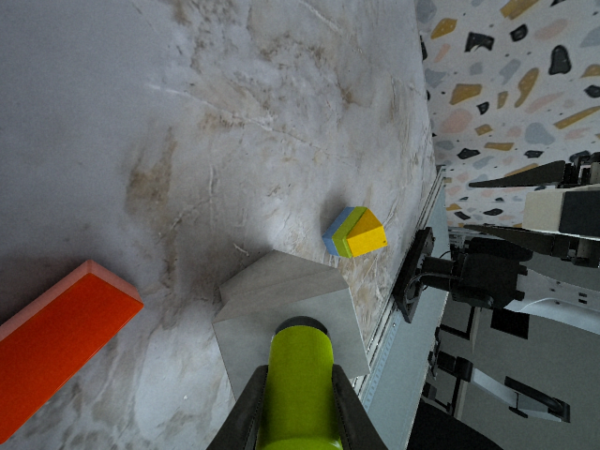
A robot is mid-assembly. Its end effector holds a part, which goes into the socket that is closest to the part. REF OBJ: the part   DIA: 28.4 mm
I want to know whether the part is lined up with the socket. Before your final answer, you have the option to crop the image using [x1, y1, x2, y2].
[110, 210, 350, 450]
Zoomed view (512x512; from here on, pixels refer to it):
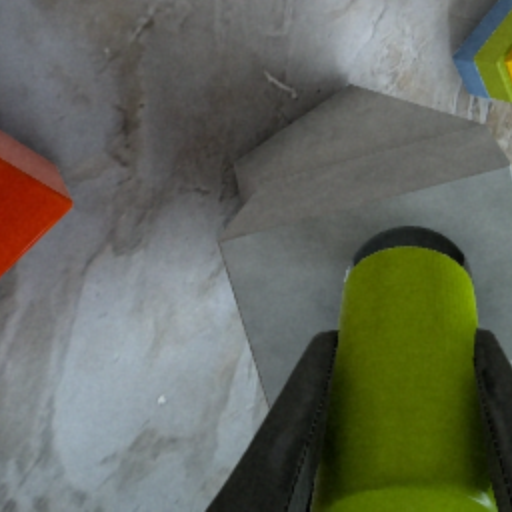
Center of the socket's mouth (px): (409, 288)
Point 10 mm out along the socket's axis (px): (409, 317)
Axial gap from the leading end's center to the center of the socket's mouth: 11 mm
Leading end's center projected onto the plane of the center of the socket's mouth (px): (408, 260)
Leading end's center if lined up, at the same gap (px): (409, 320)
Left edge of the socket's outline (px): (344, 290)
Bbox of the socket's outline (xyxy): [344, 226, 473, 350]
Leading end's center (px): (408, 289)
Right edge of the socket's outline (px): (473, 287)
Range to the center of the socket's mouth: 12.7 cm

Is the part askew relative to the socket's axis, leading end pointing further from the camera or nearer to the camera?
Nearer

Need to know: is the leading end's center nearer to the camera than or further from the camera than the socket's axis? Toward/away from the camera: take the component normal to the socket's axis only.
Nearer

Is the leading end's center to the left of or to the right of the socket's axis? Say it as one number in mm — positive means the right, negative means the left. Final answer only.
0
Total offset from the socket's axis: 7 mm
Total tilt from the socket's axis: 20 deg
